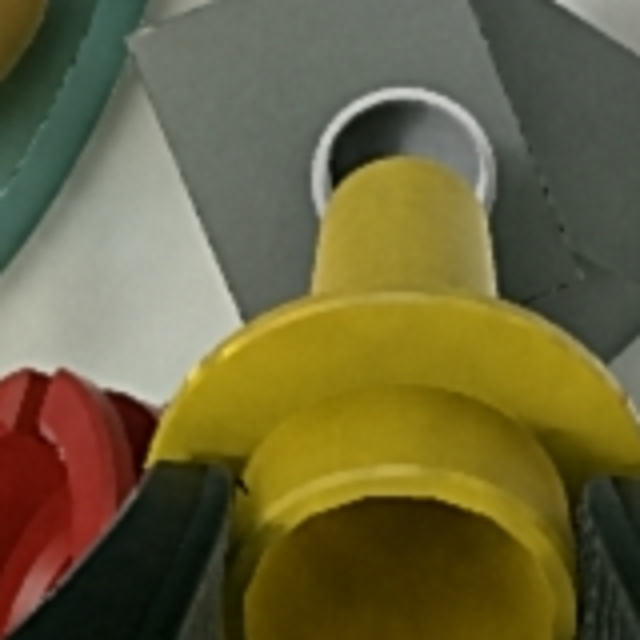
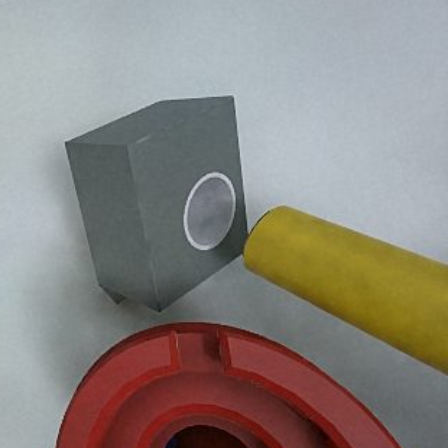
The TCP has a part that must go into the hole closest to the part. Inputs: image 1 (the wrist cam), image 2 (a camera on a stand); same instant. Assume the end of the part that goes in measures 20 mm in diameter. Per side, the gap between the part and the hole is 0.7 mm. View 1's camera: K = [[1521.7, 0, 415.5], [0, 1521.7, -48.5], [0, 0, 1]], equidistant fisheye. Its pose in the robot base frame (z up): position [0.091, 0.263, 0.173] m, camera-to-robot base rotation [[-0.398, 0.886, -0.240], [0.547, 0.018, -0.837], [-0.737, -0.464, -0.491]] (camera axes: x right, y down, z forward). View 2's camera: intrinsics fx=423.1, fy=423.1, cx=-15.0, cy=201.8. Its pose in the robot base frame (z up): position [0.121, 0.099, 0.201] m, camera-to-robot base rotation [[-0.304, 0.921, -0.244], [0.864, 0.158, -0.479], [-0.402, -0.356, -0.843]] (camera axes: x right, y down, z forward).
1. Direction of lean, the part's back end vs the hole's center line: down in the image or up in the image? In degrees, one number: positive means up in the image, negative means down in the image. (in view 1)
-12.7
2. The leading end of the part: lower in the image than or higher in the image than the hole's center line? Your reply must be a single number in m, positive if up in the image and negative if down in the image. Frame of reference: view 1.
-0.004
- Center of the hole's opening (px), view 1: [404, 179]
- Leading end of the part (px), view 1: [404, 233]
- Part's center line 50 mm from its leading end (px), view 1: [401, 439]
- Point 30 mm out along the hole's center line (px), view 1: [403, 213]
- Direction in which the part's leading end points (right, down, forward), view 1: [0.00, -0.19, 0.98]
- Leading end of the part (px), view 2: [266, 238]
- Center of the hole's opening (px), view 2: [210, 211]
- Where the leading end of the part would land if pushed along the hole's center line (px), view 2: [209, 225]
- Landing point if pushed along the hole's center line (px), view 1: [405, 212]
